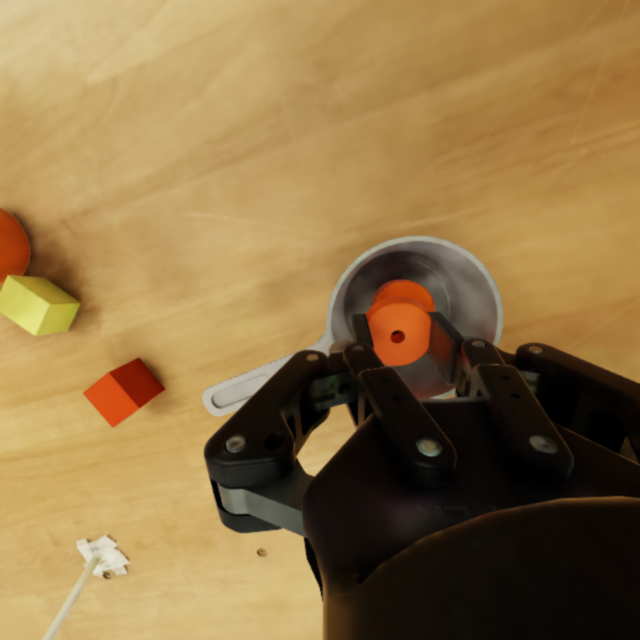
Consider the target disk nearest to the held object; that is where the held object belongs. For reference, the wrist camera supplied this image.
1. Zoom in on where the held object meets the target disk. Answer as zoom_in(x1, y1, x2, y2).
zoom_in(330, 270, 470, 410)
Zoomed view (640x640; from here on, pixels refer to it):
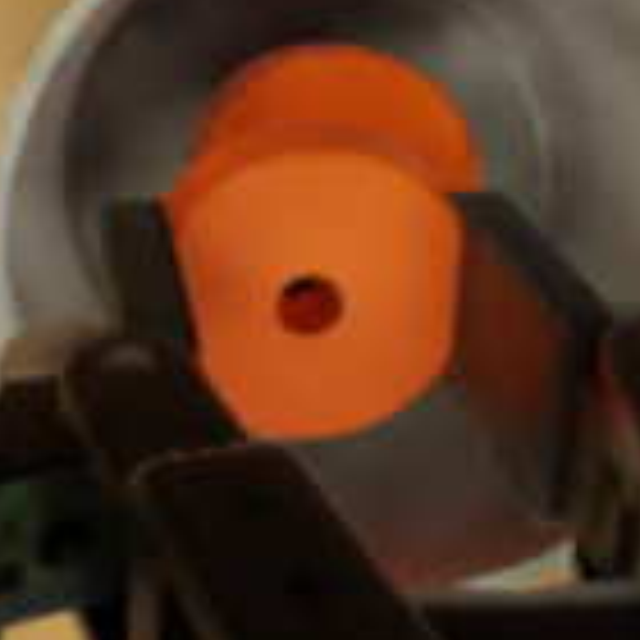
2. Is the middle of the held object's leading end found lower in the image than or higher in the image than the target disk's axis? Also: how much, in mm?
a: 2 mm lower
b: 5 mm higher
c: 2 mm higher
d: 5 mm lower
d
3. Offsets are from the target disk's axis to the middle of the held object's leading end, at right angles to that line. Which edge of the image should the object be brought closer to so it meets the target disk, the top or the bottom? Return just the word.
top
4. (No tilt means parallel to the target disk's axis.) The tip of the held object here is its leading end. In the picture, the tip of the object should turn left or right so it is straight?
right
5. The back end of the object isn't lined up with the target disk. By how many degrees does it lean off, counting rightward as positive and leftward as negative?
+6°
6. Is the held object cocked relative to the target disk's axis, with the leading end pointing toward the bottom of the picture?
No
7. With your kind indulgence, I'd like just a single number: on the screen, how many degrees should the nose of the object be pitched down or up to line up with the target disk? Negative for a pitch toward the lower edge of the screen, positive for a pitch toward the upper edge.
-12°
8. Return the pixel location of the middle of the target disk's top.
[338, 188]
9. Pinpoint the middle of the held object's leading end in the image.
[294, 264]
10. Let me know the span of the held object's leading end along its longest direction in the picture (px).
318
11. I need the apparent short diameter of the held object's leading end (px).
275
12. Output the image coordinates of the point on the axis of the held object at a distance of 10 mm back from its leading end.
[312, 303]
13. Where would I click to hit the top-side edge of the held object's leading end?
[310, 117]
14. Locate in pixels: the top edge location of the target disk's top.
[346, 49]
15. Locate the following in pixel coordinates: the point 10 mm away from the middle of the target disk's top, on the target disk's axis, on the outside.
[349, 202]
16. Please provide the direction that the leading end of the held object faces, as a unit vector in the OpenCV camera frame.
[0.01, -0.41, 0.91]
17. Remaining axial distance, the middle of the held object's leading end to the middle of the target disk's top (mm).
Can't tell exactly when looking along the axis: about 11 to 32 mm. A side view would settle it.
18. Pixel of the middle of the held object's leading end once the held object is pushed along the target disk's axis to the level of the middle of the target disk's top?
[273, 221]
